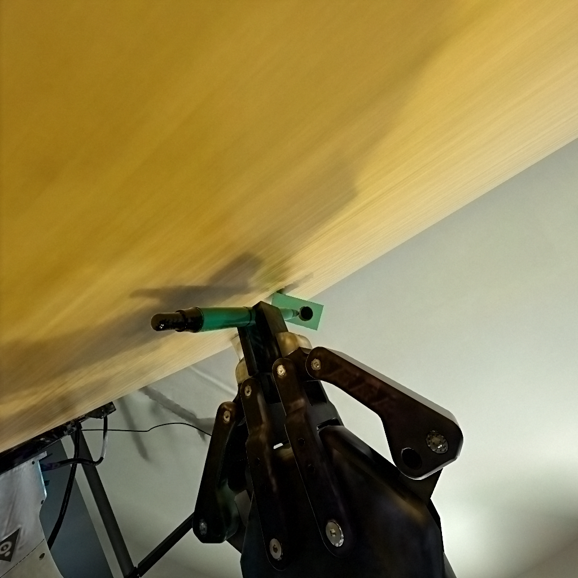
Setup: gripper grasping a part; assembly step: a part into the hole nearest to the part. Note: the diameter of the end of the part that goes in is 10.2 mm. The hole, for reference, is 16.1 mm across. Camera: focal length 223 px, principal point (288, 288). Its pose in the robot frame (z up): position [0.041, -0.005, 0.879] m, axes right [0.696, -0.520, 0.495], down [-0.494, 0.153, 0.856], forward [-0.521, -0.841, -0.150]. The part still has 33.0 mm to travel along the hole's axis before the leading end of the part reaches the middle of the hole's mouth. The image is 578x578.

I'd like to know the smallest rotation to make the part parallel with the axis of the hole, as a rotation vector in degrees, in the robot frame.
[7, -3, -14]
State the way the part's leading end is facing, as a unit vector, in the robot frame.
[-0.23, -0.97, 0.13]
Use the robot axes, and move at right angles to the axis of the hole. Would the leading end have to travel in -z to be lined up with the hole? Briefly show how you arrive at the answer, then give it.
Move right ≈ 4.6 mm, along [0.77, -0.39, 0.50]
Move down in the image ≈ 1.3 mm, along [-0.45, 0.23, 0.87]
z: 4.6 × 0.5 + 1.3 × 0.87 = 3.4 mm
Final answer: No
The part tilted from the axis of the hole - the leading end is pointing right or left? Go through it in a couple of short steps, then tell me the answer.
Leading end at (297, 313)
50 mm back along its center line: (272, 314)
If it were straight, that would be at (290, 314)
The difference has a component of 18.1 px left
At about 1.36 px/mm, that's 18.1 / 1.36 = 13.3 mm
Its tail end leans asin(13.3 / 50) = 15° that way, so its leading end points right
Final answer: Right
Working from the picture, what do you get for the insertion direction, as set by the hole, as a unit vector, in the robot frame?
[-0.45, -0.89, 0.00]
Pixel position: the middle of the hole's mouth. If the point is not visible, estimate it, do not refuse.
(305, 313)
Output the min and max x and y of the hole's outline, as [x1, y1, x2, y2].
[297, 306, 312, 321]
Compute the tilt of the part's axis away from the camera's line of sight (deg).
22 degrees
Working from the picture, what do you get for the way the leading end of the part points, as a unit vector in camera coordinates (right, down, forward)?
[0.41, 0.07, 0.91]
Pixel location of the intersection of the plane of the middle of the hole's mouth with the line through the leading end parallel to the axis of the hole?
(301, 312)
